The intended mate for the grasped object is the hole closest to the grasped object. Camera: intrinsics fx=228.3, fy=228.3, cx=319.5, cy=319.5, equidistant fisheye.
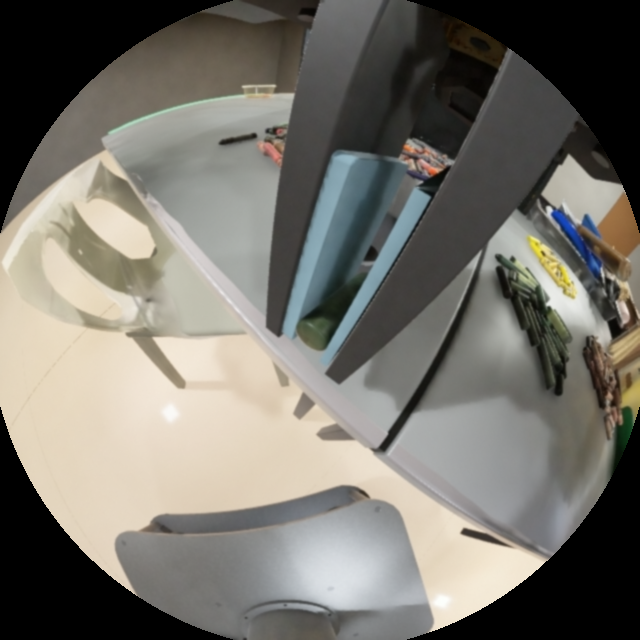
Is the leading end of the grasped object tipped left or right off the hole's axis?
right

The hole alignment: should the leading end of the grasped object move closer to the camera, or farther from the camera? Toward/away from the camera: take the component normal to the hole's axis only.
closer

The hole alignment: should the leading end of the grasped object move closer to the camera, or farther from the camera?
closer

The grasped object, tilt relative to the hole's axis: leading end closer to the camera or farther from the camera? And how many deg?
farther, 20.1 degrees

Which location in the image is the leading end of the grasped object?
[367, 282]

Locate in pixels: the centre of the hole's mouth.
[364, 254]

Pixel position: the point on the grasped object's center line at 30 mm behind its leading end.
[318, 329]

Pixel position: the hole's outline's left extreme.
[351, 249]

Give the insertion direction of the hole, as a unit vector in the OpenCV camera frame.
[0.37, -0.77, 0.52]

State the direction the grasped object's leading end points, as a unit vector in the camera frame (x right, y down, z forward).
[0.50, -0.45, 0.74]

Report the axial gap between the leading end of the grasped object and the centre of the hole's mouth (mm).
8.9 mm

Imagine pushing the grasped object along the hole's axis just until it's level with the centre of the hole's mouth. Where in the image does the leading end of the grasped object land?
[373, 265]

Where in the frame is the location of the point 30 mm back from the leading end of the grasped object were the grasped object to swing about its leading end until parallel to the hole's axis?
[334, 367]
